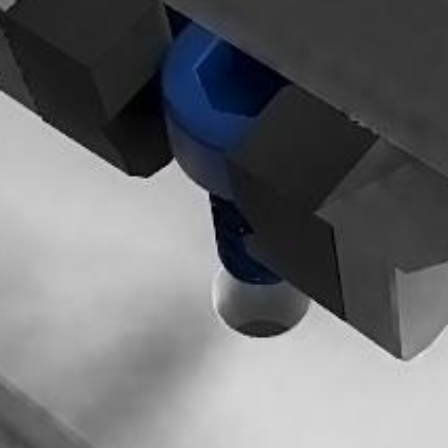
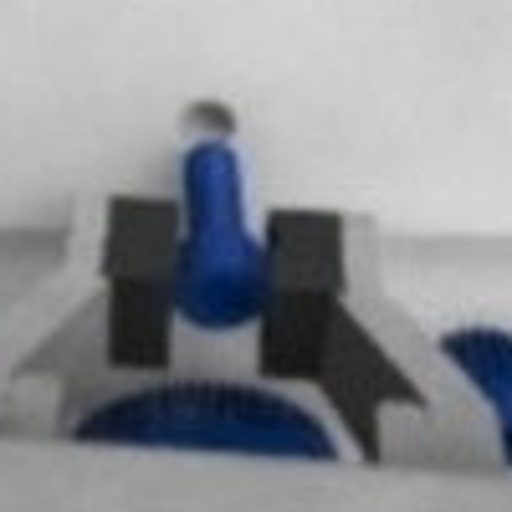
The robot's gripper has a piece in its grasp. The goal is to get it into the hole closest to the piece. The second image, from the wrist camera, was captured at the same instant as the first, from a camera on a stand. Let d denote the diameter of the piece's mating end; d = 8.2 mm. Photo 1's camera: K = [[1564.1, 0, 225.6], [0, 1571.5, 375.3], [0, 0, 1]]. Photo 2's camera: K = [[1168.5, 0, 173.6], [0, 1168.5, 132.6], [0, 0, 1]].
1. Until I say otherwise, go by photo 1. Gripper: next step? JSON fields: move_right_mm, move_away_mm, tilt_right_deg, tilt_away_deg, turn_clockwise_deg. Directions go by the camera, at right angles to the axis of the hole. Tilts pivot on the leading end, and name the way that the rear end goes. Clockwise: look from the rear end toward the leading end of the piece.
{"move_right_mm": -0.2, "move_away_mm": 0.4, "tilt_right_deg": 3, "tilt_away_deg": 4, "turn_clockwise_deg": 0}
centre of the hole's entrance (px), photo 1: (261, 293)
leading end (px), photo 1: (263, 247)
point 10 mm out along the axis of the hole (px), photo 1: (261, 239)
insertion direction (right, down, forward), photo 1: [0.02, 0.43, 0.90]
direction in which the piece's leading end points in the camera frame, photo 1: [0.07, 0.37, 0.93]
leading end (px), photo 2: (211, 162)
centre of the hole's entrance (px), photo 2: (205, 126)
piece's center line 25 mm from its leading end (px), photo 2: (219, 284)
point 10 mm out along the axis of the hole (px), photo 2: (208, 164)
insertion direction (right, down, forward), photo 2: [-0.02, -0.58, 0.81]
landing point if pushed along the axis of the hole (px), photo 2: (208, 127)
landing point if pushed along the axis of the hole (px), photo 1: (263, 297)

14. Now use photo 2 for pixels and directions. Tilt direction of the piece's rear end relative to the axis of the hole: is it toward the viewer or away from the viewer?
away
